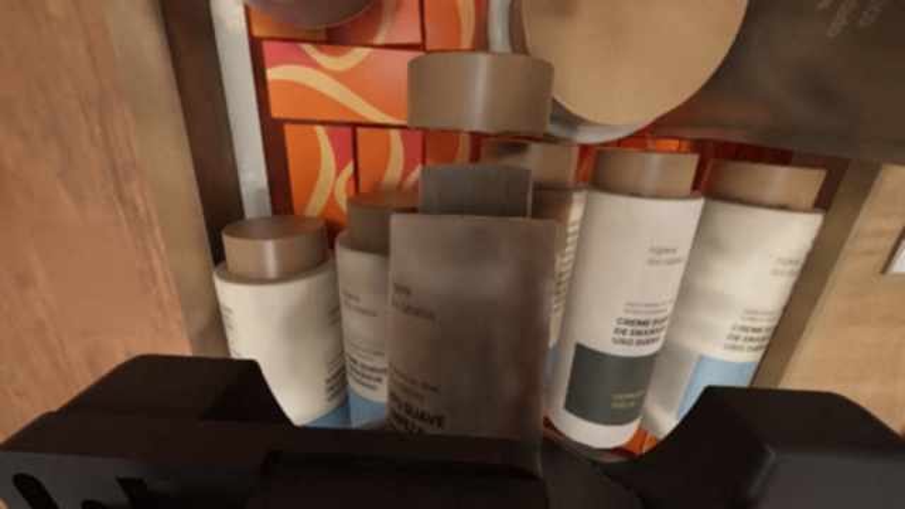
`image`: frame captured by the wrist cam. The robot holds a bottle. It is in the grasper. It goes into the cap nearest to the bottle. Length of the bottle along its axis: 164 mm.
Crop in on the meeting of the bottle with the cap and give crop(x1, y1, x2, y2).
crop(270, 89, 690, 509)
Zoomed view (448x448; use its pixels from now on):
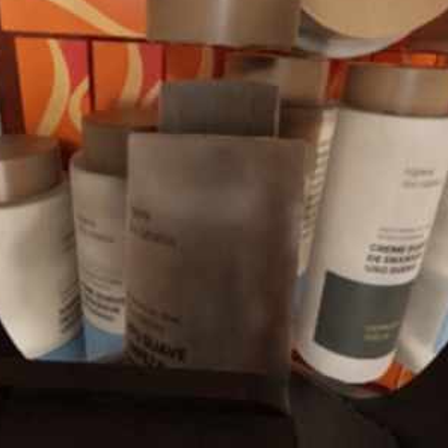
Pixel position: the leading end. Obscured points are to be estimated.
(219, 88)
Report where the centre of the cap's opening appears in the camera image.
(220, 45)
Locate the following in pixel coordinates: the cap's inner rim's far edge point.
(220, 46)
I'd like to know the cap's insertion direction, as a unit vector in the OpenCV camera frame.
[0.04, -0.94, -0.33]
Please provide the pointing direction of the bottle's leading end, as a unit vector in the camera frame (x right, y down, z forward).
[0.04, -0.99, -0.12]
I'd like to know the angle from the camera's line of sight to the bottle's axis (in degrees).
83 degrees
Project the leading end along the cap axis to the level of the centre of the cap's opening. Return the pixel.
(222, 46)
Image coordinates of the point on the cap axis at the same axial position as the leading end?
(217, 88)
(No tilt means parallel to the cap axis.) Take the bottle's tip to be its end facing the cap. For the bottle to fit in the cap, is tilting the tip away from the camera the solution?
No
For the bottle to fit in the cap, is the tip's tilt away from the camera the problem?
Yes
